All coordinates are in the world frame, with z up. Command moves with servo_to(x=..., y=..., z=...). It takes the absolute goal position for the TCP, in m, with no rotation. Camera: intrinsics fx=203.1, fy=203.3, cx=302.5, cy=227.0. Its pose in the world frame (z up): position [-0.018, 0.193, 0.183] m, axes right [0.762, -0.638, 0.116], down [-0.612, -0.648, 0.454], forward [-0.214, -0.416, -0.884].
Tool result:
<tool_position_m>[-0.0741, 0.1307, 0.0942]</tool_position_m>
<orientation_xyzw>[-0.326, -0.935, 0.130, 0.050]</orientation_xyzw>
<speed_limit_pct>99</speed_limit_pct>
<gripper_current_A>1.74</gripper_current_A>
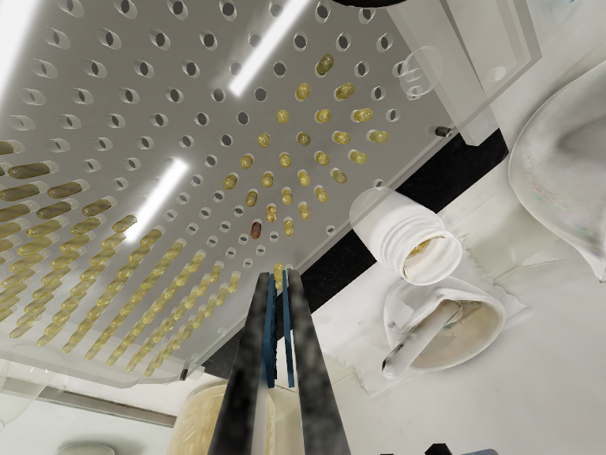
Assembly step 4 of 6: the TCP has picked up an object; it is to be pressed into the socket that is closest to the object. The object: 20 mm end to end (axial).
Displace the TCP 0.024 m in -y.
servo_to(x=-0.0741, y=0.1067, z=0.0942)

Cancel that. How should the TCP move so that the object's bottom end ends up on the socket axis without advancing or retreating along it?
servo_to(x=-0.0740, y=0.1354, z=0.0942)
